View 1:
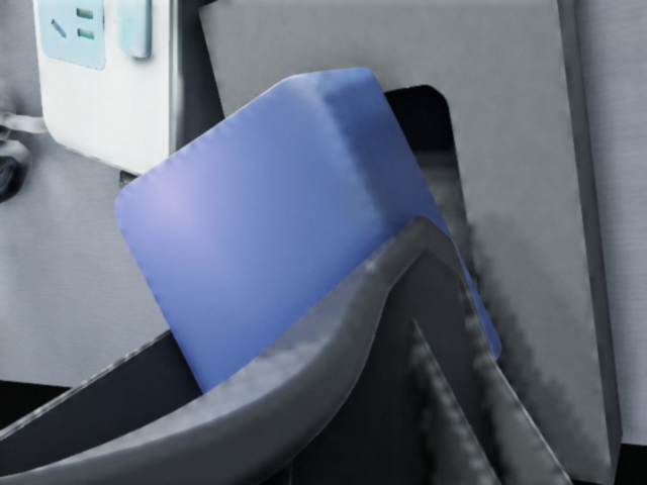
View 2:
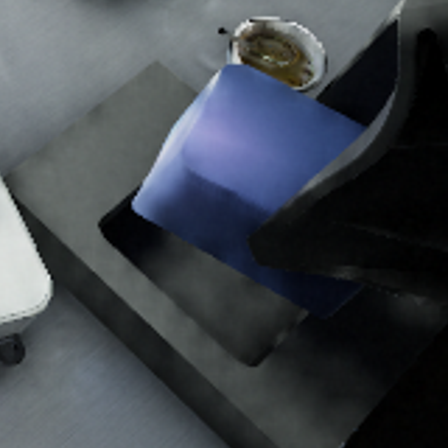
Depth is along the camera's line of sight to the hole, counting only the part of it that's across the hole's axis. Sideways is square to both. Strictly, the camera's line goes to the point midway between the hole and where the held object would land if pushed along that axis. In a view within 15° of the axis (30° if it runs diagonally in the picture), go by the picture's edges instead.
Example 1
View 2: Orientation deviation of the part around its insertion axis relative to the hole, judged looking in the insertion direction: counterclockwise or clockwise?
counterclockwise

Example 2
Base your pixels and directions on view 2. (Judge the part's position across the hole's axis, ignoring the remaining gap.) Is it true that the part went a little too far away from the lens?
Yes

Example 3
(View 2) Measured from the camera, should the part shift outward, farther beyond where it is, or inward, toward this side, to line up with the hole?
Inward

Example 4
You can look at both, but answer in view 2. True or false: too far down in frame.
False

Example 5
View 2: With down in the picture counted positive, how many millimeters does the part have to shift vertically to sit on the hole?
2 mm

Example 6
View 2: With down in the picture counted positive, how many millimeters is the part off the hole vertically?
-2 mm

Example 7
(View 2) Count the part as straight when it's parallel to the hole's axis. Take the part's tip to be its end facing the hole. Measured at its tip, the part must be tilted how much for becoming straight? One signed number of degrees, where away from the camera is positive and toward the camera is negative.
+5°

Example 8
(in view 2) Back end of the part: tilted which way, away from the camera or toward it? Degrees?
Away from the camera, 5°
